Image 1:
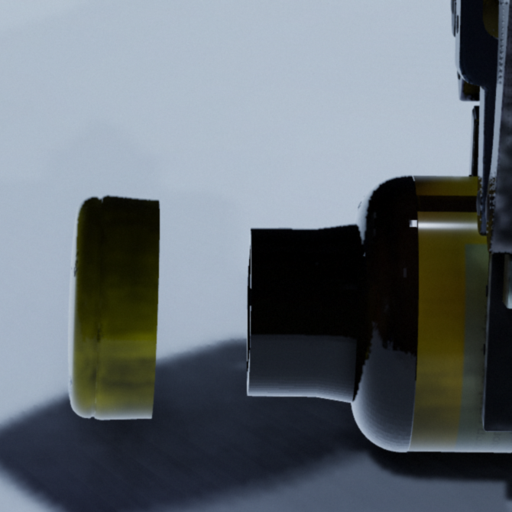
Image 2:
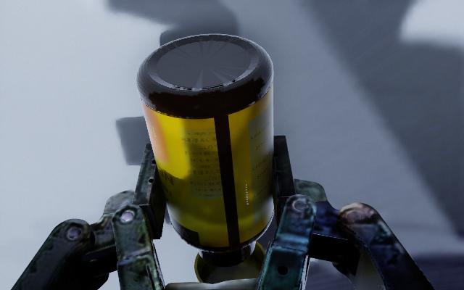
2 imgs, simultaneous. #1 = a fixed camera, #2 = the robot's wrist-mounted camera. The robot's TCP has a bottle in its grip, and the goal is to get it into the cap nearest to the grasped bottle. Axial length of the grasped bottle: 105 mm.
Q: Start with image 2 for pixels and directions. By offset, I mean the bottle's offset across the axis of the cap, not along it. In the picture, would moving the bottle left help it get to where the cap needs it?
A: No
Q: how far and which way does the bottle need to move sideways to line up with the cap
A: 0.8 mm right
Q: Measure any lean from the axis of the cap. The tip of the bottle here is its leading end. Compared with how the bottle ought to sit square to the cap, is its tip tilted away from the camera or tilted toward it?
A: Away from the camera
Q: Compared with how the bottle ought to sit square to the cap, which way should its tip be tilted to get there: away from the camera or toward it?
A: Toward it
